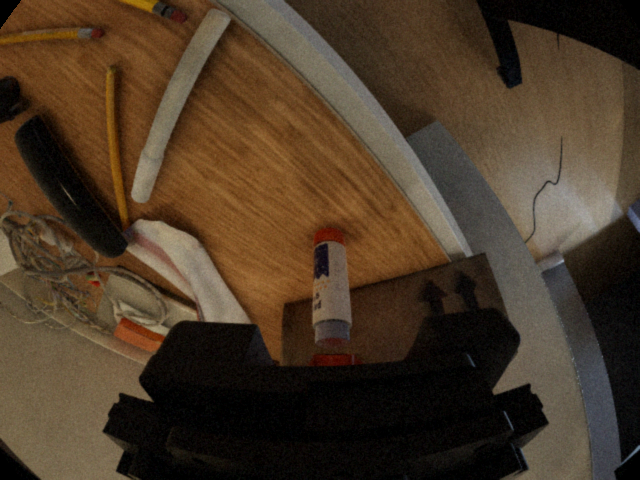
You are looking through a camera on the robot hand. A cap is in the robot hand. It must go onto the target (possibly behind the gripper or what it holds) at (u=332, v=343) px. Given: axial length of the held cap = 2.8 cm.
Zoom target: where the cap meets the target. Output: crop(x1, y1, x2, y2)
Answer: crop(280, 300, 380, 400)
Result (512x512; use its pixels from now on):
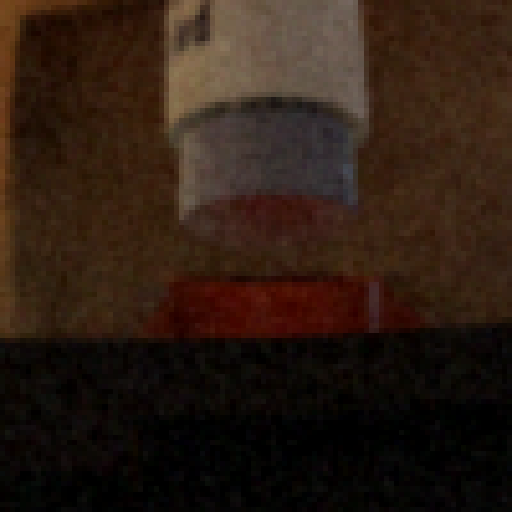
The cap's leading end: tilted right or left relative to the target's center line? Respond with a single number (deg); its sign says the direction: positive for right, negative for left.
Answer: 0.0
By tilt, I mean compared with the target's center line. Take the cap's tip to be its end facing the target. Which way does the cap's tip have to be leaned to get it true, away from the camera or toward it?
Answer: Away
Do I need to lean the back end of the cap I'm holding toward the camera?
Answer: Yes.
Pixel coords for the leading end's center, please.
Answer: (274, 278)
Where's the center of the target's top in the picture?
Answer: (270, 223)
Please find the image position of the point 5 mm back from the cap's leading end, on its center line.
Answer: (275, 319)
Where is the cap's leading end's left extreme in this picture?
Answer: (163, 279)
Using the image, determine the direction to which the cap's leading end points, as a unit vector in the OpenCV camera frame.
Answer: [0.00, -0.92, 0.39]
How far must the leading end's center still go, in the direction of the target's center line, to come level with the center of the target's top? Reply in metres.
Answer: 0.0073 m
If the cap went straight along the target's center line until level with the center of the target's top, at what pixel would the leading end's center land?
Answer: (274, 223)
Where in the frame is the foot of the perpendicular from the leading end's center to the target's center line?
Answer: (270, 278)
